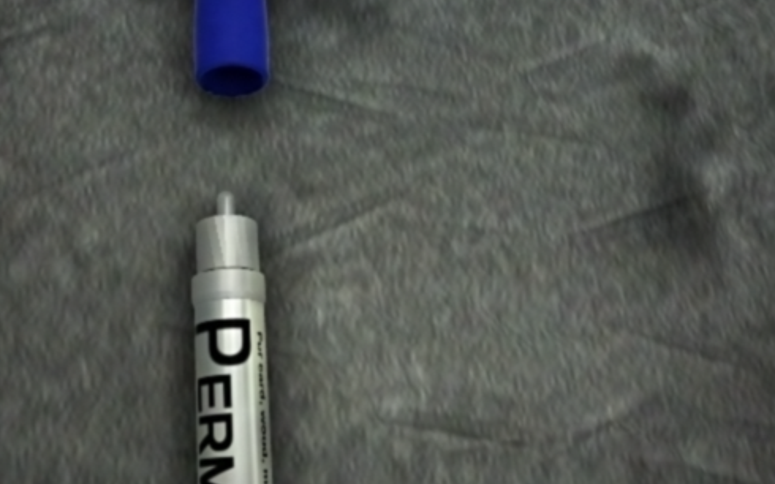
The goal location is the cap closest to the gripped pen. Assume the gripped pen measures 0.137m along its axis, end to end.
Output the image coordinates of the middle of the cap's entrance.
(232, 81)
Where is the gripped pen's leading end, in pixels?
(225, 191)
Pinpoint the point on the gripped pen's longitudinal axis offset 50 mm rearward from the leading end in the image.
(233, 431)
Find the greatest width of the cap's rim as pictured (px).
64 px
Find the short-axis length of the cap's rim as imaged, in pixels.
30 px
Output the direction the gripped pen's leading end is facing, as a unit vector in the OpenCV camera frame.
[-0.06, -0.95, 0.31]
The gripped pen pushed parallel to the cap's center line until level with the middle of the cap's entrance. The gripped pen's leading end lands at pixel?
(223, 81)
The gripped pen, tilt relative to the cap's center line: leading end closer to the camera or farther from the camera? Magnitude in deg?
Farther, 3°
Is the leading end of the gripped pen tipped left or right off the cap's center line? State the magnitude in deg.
Left, 1°
